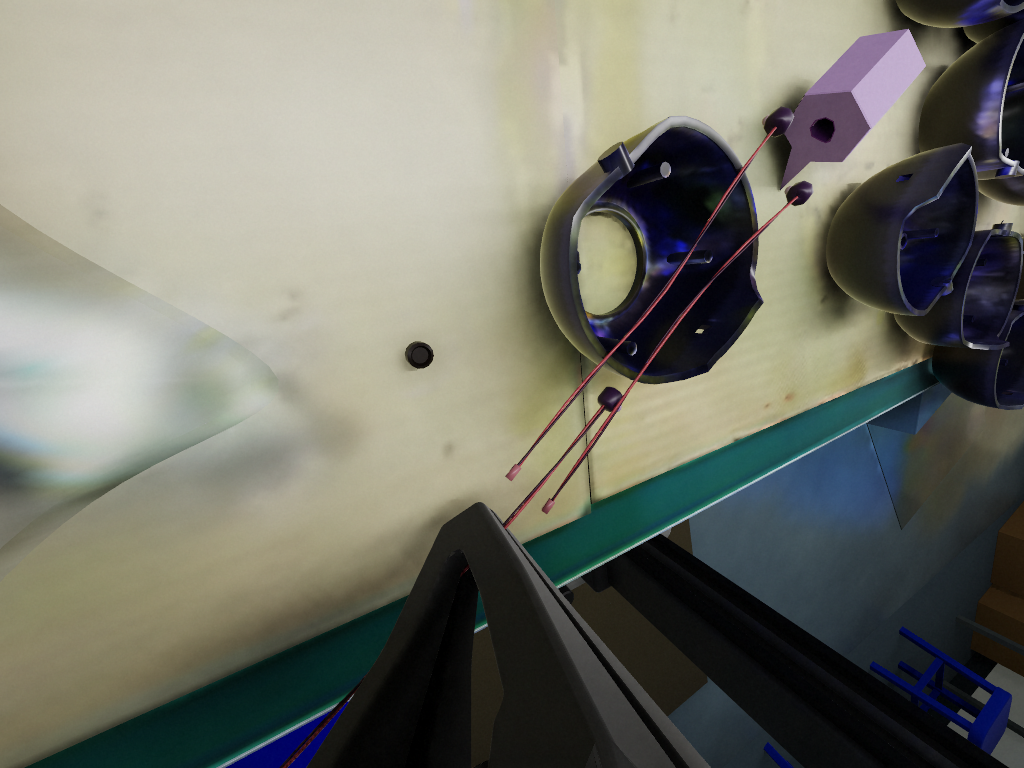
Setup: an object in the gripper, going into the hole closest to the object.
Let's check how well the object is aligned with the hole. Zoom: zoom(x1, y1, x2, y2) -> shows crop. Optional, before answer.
zoom(454, 50, 1024, 620)
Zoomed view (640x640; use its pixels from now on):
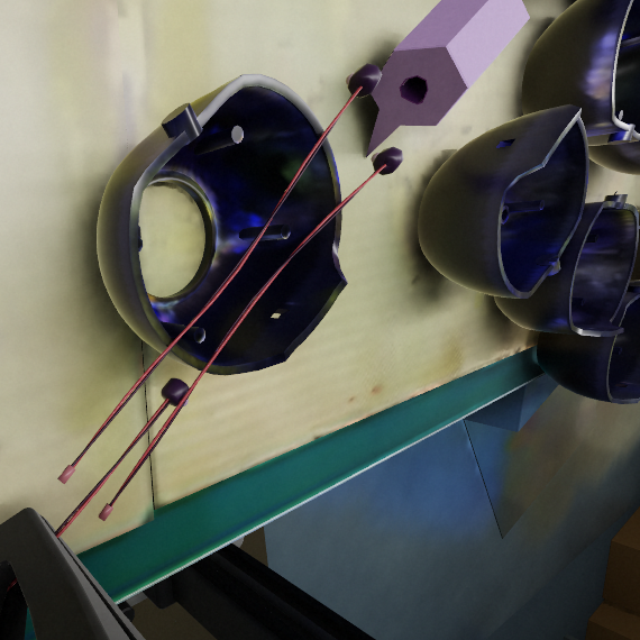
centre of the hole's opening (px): (415, 89)
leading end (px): (182, 384)
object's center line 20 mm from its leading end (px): (129, 445)
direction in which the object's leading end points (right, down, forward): [0.67, -0.71, 0.18]
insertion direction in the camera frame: [0.68, -0.71, 0.19]
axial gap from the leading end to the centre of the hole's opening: 122 mm
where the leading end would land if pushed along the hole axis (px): (447, 89)
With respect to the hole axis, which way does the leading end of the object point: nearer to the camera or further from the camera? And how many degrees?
0.6 degrees nearer
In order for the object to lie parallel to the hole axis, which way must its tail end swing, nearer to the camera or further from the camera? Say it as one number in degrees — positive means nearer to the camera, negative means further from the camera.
0.6
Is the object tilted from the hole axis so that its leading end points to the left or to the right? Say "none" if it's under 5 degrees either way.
none
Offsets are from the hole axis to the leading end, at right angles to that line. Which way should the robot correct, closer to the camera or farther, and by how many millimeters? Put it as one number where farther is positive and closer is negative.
+5 mm
